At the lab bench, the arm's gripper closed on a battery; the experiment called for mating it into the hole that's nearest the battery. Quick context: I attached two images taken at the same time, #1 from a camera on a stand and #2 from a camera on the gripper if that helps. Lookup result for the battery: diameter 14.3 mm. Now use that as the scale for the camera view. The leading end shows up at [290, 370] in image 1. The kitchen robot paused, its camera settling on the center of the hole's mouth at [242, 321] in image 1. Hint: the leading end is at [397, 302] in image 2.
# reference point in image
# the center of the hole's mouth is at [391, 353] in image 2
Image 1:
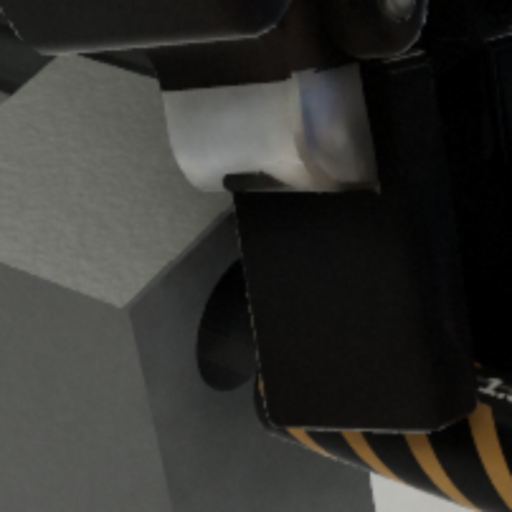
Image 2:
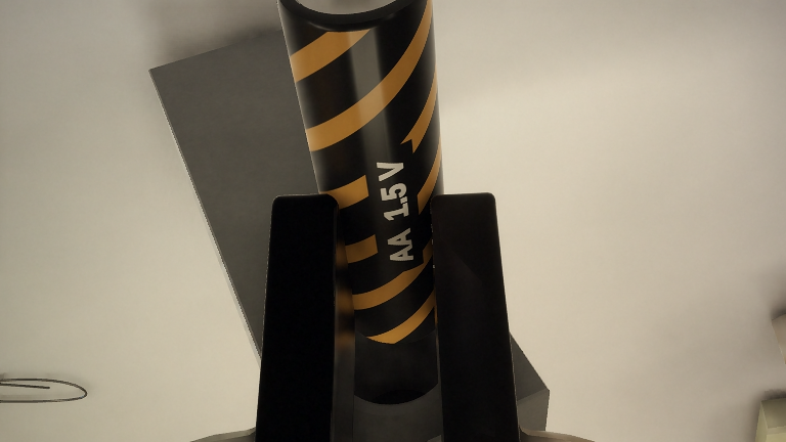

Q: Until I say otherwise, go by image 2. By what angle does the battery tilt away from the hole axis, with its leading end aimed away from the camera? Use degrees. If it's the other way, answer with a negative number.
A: +1

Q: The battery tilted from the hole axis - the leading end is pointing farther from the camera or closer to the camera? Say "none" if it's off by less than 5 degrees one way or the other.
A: none

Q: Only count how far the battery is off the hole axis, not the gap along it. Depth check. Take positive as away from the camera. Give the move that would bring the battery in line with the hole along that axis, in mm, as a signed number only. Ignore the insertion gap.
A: -2.7
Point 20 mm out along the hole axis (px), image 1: [399, 379]
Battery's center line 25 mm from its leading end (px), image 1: [496, 443]
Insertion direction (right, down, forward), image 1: [-0.69, -0.29, 0.66]
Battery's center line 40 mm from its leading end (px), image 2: [363, 57]
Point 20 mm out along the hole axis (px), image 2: [378, 259]
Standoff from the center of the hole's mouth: 7.7 mm
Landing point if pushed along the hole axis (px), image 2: [401, 336]
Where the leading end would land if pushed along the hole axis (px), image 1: [231, 348]

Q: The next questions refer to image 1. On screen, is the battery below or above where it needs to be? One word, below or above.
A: below
